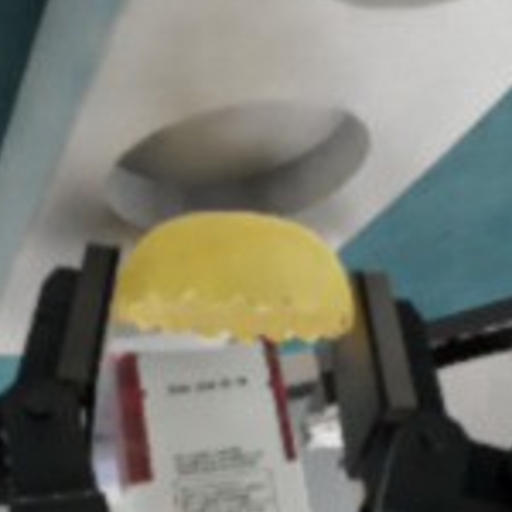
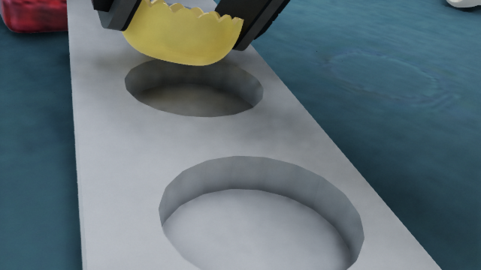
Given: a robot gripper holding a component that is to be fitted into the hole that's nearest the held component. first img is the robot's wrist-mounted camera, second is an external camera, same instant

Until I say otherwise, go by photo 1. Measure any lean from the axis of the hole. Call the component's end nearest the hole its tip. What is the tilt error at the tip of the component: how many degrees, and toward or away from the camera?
7° toward the camera

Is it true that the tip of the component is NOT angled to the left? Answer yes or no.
yes

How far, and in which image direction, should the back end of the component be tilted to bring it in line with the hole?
15° to the right

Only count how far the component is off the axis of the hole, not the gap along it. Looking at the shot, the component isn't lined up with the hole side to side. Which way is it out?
Left

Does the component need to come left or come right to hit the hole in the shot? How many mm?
Right, 2.3 mm

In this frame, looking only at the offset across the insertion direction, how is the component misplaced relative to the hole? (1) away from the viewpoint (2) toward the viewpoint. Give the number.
1

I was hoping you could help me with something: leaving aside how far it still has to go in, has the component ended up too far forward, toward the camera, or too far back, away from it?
back
